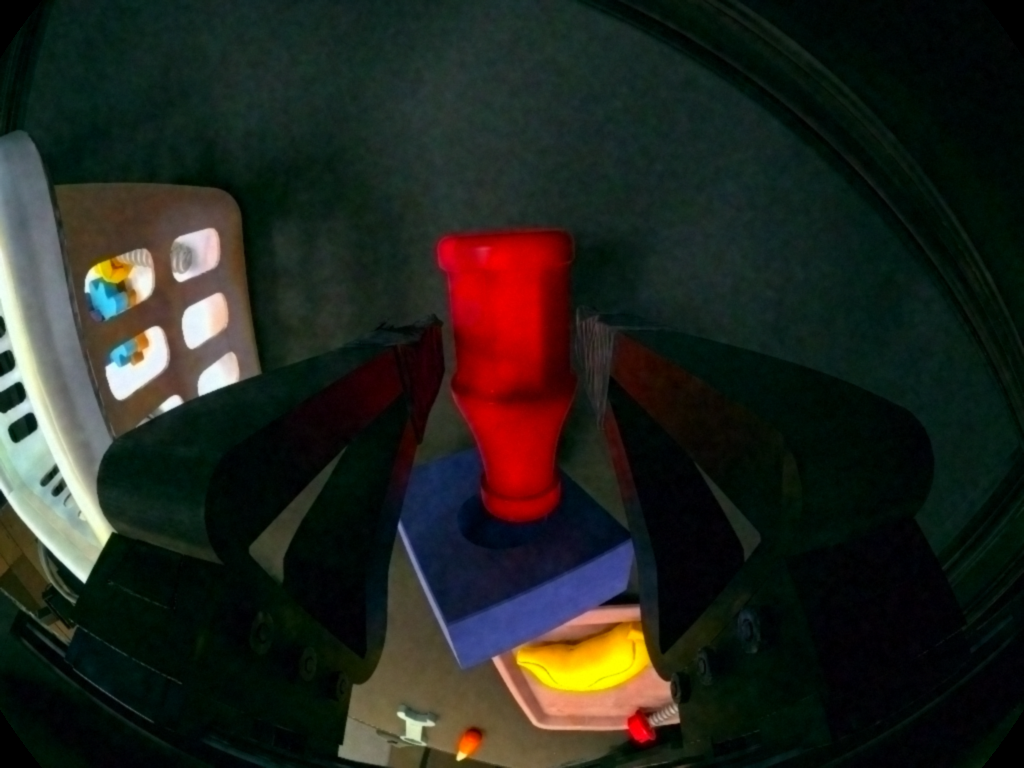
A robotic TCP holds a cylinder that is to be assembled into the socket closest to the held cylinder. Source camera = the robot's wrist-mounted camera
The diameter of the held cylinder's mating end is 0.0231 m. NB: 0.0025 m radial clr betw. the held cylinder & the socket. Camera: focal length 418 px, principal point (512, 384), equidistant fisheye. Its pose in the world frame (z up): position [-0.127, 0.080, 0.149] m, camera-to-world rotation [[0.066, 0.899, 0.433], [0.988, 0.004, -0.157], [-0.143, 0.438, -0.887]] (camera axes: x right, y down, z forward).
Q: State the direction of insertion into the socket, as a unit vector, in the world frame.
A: [1.00, 0.00, 0.00]
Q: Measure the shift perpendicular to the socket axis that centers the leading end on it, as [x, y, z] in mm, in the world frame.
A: [0.0, -6.4, 0.9]
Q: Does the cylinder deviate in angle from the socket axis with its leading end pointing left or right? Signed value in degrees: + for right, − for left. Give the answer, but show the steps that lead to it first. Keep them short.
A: Leading end at (521, 498)
50 mm back along its center line: (511, 335)
If it were straight, that would be at (509, 338)
The difference has a component of 2.1 px right
At about 4.13 px/mm, that's 2.1 / 4.13 = 0.5 mm
Its tail end leans asin(0.5 / 50) = 1° that way, so its leading end points left
So: -1
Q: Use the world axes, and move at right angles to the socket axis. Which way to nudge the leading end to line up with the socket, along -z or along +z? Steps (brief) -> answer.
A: Move right ≈ -6.4 mm, along [0.00, 0.98, -0.20]
Move to the far side ≈ 0.4 mm, along [0.00, -0.20, -0.98]
z: -6.4 × -0.2 + 0.4 × -0.98 = 0.9 mm
So: +z
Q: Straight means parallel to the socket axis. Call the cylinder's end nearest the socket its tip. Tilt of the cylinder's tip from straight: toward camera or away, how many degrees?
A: Toward, 3°
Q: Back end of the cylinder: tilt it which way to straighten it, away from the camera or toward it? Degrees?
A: Toward the camera, 3°
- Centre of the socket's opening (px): (501, 515)
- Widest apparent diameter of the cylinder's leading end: 77 px
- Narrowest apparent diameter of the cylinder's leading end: 48 px
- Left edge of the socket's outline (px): (456, 519)
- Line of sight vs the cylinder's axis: 51 deg
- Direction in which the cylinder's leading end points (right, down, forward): [0.06, 0.92, 0.39]
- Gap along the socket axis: 6.9 mm
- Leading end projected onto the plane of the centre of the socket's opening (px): (522, 514)
